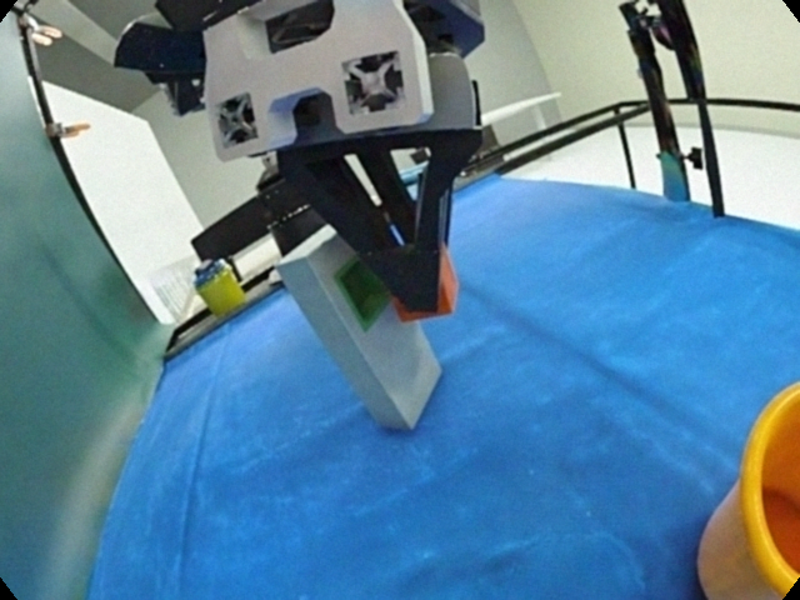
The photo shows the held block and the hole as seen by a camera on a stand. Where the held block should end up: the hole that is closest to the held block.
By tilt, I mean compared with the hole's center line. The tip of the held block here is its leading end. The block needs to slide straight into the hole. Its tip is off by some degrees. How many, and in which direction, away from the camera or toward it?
13 degrees, toward the camera.

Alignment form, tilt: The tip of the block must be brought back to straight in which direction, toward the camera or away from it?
The tip must be brought back 13° away from the camera.

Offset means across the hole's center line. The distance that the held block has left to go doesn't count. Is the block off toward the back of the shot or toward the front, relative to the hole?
Toward the back

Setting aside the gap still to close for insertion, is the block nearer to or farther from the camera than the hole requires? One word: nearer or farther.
farther

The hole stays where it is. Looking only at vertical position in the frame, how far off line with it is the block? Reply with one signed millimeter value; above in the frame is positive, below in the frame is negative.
-2.4 mm

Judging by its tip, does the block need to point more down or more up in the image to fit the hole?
up

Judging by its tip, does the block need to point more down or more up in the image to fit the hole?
up
